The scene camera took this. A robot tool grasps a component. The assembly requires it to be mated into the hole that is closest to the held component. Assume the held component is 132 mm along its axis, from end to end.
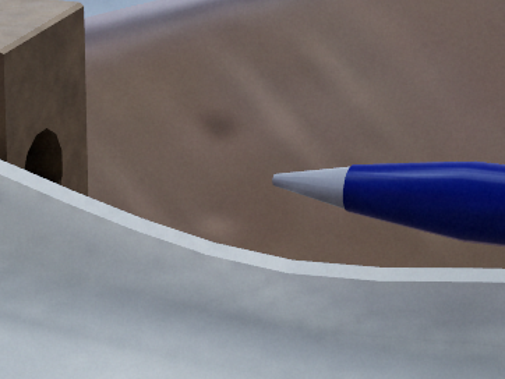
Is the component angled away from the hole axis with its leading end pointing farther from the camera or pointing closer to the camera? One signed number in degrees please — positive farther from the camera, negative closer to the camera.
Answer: 0
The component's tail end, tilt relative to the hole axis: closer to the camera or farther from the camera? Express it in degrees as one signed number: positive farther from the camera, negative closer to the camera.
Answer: 0
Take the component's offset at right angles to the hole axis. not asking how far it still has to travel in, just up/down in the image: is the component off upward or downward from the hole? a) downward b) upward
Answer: b
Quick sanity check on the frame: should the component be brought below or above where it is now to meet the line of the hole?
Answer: Below
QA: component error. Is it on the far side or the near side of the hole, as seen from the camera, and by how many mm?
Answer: Far side, 2 mm
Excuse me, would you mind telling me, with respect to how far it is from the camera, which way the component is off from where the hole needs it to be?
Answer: Too far from the camera
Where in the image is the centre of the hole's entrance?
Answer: (42, 176)
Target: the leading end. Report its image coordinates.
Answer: (274, 179)
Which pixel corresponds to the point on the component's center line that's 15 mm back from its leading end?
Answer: (418, 196)
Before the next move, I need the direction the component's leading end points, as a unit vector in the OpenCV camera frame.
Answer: [-0.89, -0.11, 0.44]
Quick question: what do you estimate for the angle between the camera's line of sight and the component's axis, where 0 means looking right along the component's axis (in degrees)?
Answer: 71
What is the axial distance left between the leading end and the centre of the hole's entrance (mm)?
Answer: 25
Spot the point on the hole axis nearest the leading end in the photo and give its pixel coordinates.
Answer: (265, 203)
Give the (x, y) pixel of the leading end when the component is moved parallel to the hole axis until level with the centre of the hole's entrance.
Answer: (53, 154)
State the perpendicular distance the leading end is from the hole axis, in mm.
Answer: 3
